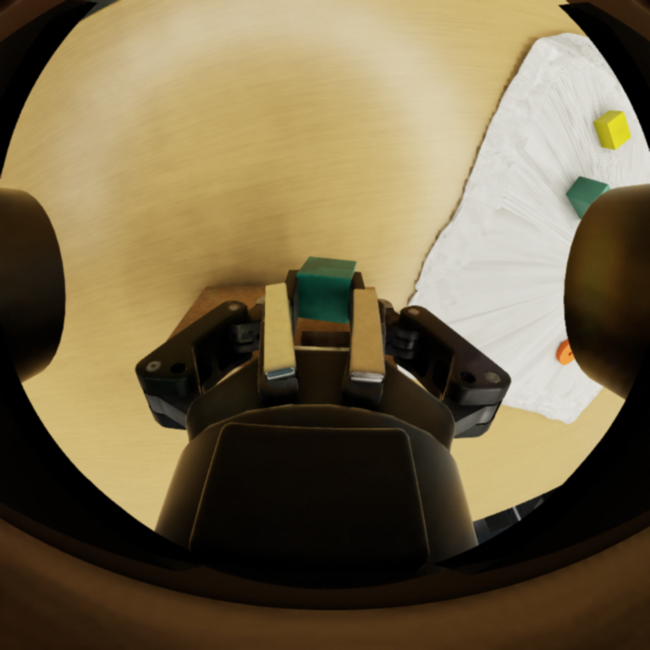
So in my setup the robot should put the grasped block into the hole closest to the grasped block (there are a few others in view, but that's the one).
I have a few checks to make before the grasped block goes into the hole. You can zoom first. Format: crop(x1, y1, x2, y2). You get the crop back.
crop(230, 220, 400, 390)
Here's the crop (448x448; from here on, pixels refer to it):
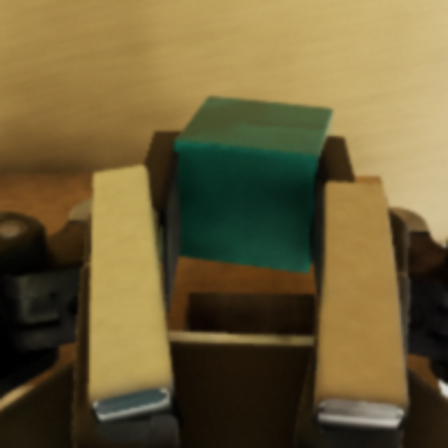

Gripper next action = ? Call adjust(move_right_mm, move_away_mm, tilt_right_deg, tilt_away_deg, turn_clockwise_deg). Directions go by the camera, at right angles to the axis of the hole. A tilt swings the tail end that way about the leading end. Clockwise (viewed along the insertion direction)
adjust(-0.5, -12.6, -1, 1, -12)

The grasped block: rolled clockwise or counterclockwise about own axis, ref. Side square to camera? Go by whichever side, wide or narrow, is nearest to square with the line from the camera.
clockwise

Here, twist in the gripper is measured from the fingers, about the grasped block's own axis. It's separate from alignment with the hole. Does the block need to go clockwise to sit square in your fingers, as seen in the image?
No

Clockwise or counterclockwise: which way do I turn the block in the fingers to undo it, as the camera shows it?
counterclockwise

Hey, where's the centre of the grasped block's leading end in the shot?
(254, 235)

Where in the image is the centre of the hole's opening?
(251, 326)

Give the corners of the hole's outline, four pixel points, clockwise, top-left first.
(188, 292), (315, 293), (322, 365), (179, 363)

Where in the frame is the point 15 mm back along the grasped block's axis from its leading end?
(256, 175)

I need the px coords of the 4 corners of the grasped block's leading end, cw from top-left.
(207, 200), (326, 215), (308, 275), (175, 257)

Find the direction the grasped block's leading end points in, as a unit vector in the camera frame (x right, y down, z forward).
[-0.02, 0.84, 0.53]

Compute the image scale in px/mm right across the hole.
4.5

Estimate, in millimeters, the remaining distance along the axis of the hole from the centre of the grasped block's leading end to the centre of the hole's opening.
16.4 mm

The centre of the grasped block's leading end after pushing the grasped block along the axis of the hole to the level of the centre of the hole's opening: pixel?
(253, 296)

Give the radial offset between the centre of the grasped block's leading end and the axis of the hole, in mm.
12.6
